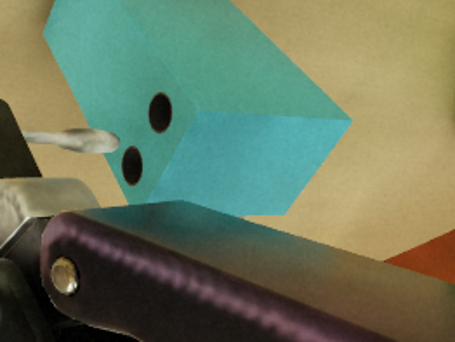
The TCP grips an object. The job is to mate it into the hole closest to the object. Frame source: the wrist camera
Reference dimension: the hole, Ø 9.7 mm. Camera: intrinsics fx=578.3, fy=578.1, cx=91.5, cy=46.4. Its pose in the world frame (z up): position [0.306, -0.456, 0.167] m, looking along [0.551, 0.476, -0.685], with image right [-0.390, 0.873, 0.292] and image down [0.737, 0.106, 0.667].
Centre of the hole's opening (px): (131, 165)
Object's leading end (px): (117, 142)
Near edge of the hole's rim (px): (141, 166)
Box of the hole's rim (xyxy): [122, 147, 141, 184]
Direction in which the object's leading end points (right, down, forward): [0.72, 0.16, 0.68]
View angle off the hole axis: 57.0°
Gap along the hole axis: 6 mm
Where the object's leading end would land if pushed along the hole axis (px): (136, 143)

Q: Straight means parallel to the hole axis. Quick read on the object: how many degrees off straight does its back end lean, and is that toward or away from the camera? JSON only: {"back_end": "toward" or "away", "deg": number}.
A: {"back_end": "toward", "deg": 15.1}

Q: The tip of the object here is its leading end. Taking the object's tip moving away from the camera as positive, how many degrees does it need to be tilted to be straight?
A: -15.1°

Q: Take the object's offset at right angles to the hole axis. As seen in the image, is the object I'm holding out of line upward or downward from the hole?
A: upward

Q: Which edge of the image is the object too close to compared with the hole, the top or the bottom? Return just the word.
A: top

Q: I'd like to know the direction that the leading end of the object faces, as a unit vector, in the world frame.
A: [0.21, 0.97, -0.15]

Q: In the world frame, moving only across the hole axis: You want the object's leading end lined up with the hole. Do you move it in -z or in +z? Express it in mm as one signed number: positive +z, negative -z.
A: 3

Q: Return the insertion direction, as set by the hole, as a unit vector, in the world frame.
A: [0.00, 1.00, 0.00]

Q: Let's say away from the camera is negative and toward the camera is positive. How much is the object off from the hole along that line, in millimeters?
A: +2 mm

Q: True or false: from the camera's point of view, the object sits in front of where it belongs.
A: True
